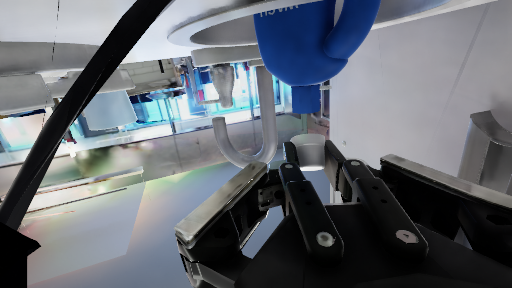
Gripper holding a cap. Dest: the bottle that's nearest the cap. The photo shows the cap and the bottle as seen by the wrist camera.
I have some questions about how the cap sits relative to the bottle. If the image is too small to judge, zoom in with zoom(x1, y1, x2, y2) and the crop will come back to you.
zoom(250, 90, 350, 190)
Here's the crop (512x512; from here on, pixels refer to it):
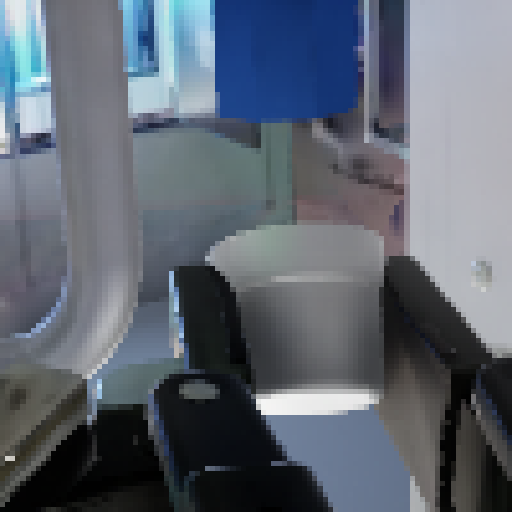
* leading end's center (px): [293, 249]
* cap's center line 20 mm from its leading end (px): [304, 383]
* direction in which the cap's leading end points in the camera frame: [-0.02, -0.96, 0.27]
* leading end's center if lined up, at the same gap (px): [292, 250]
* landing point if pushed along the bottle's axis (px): [287, 104]
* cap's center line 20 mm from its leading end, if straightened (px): [298, 372]

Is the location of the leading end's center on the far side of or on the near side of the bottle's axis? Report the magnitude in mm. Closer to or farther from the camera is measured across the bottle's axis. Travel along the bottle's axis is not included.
Unclear from this view: probably between 4.0 mm to the near side and 10.0 mm to the far side. A closer look or another angle would help.

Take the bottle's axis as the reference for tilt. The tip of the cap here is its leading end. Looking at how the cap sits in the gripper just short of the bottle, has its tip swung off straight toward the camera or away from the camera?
Its tip has swung 36° away from the camera.
